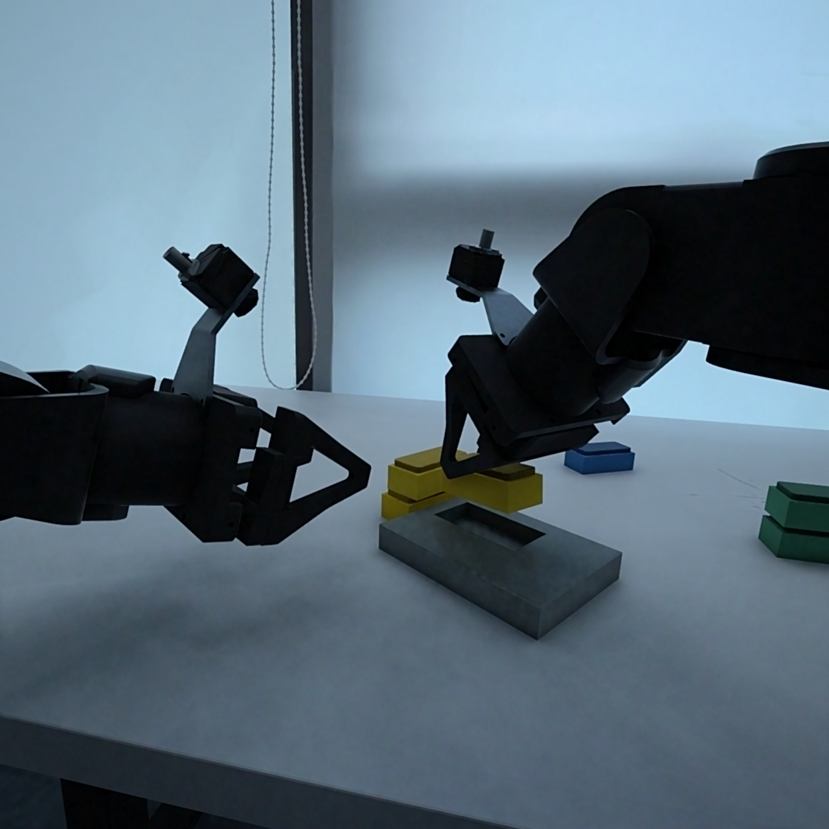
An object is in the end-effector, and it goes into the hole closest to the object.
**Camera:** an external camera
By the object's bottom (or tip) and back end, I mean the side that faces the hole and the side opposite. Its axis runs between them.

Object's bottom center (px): (490, 497)
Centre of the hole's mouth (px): (488, 523)
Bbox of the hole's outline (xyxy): [433, 501, 546, 551]
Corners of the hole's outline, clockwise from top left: (433, 514), (467, 501), (546, 533), (513, 551)
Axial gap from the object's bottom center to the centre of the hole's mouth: 19.5 mm
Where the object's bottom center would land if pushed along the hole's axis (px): (488, 524)
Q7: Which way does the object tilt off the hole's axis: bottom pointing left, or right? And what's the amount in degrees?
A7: Right, 5°
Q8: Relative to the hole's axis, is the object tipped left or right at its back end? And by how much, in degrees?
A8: Left, 5°
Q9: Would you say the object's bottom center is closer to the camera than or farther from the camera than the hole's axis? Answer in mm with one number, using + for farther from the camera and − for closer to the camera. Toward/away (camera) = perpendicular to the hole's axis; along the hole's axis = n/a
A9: -0.2
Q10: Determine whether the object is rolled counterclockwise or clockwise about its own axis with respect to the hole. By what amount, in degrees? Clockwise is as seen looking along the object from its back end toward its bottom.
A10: Clockwise, 8°
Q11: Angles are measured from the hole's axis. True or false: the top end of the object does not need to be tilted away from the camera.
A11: True
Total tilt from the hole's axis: 6°
